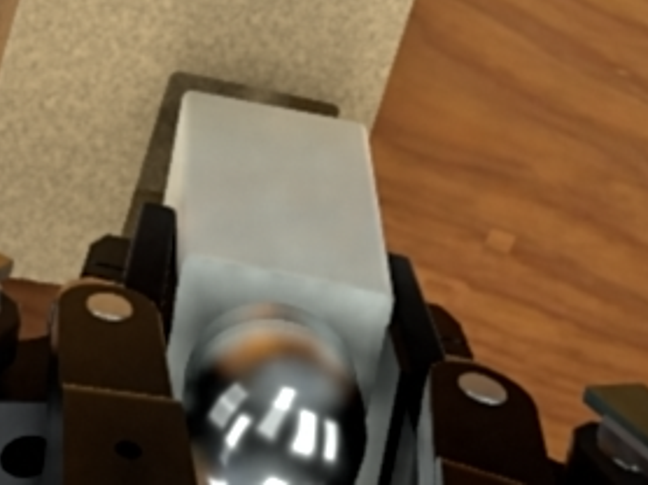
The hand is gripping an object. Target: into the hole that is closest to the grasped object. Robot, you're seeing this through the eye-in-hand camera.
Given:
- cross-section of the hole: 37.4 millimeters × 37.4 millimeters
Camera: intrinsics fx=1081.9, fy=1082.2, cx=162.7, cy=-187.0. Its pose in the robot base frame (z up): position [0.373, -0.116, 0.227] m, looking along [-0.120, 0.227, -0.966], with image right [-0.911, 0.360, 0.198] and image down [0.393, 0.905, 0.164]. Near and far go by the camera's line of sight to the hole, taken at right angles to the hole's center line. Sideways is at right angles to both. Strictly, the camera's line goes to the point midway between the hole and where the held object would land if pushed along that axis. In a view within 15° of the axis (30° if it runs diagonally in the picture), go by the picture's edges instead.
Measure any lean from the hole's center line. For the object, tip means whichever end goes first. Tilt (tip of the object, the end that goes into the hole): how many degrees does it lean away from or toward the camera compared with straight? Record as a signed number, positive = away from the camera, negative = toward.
12.7°
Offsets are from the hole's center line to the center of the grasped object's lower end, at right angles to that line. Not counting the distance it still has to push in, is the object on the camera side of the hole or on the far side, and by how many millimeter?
On the camera side, 0.9 mm.
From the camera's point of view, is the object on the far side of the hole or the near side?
The near side
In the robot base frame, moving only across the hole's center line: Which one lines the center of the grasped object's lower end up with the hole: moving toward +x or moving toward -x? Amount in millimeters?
+x, 2.8 mm
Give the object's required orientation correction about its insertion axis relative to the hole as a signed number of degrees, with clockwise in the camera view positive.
6.6°
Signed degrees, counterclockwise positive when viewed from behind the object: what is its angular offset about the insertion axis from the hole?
+6.6
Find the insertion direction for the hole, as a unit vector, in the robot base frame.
[0.00, 0.00, -1.00]
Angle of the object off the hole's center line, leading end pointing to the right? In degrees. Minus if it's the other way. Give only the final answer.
10.5
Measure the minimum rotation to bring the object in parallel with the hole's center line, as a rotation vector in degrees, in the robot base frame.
[-11, -12, 0]
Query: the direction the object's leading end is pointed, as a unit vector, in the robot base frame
[-0.20, 0.20, -0.96]
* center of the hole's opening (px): (231, 173)
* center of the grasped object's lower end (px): (259, 193)
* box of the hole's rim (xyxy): [118, 69, 342, 271]
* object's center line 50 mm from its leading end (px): (267, 333)
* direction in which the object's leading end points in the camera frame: [0.07, -0.06, 1.00]
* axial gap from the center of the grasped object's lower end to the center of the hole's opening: 12.4 mm
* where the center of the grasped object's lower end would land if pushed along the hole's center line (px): (241, 162)
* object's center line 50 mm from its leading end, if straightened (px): (355, 364)
